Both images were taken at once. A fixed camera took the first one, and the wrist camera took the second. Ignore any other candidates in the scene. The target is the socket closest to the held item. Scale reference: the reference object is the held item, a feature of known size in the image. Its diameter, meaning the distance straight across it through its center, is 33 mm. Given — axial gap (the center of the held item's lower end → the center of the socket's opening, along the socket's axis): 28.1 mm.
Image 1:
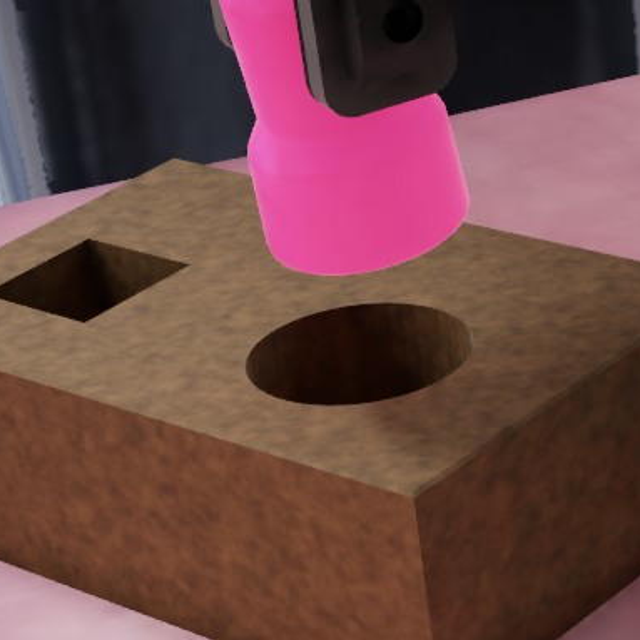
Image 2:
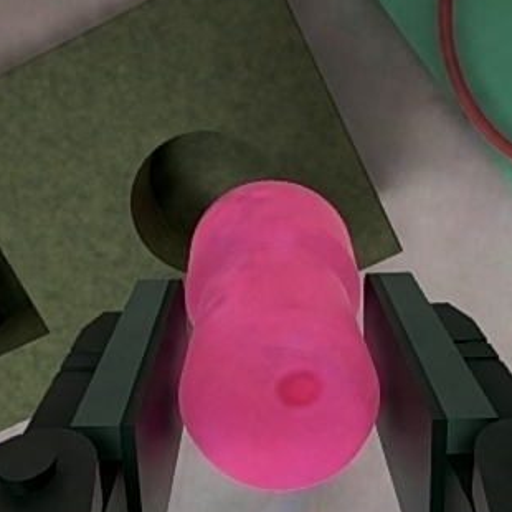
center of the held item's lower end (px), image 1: [370, 231]
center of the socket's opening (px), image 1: [358, 352]
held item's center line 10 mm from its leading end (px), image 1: [356, 175]
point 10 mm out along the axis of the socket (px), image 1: [351, 299]
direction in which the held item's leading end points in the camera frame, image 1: [0.22, 0.86, 0.47]
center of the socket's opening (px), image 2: [206, 205]
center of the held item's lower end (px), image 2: [270, 250]
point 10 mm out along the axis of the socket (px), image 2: [203, 218]
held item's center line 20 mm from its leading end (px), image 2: [273, 304]
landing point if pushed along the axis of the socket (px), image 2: [266, 208]
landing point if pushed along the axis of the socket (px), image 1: [391, 387]

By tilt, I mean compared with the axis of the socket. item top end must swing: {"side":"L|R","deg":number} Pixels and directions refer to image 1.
{"side":"R","deg":5.6}

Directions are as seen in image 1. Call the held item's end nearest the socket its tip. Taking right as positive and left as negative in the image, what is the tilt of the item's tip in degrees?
5.6°

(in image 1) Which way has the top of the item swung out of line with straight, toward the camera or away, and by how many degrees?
Toward the camera, 1.8°

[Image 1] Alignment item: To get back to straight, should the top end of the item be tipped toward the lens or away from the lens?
The top end should be tipped 1.8° away from the lens.

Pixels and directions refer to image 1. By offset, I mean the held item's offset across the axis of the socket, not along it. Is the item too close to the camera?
Yes.
